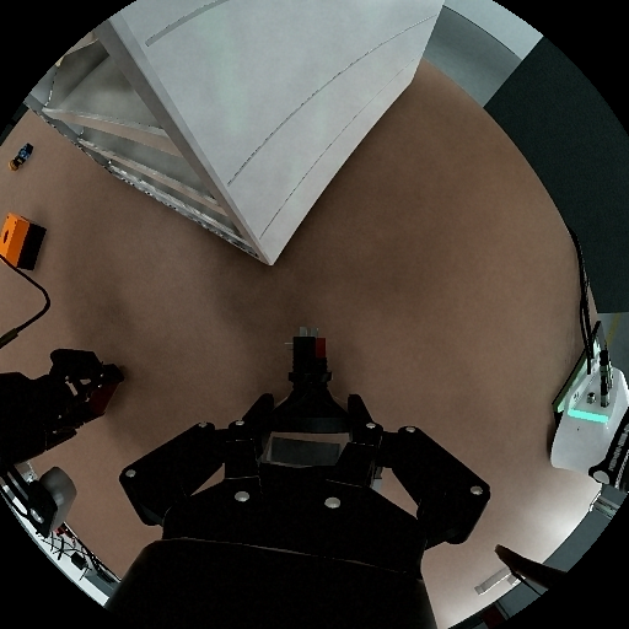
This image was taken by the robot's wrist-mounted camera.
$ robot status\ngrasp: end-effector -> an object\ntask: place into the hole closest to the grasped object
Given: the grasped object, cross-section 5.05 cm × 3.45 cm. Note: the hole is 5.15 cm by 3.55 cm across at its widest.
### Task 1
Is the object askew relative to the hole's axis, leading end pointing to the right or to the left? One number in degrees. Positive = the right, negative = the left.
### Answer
8

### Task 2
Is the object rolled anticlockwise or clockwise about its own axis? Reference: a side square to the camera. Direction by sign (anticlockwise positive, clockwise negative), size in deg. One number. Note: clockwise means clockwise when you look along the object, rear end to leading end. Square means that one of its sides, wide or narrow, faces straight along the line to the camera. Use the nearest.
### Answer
-4

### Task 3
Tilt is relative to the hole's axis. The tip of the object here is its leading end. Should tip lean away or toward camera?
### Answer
away
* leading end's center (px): (310, 424)
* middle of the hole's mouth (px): (306, 452)
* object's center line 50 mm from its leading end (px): (309, 349)
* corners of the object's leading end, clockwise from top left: (278, 415), (347, 416), (351, 433), (267, 431)
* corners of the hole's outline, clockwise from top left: (272, 436), (340, 443), (347, 468), (265, 460)
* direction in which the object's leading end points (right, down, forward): [0.01, 0.99, -0.11]
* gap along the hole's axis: 22 mm
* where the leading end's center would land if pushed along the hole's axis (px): (306, 452)
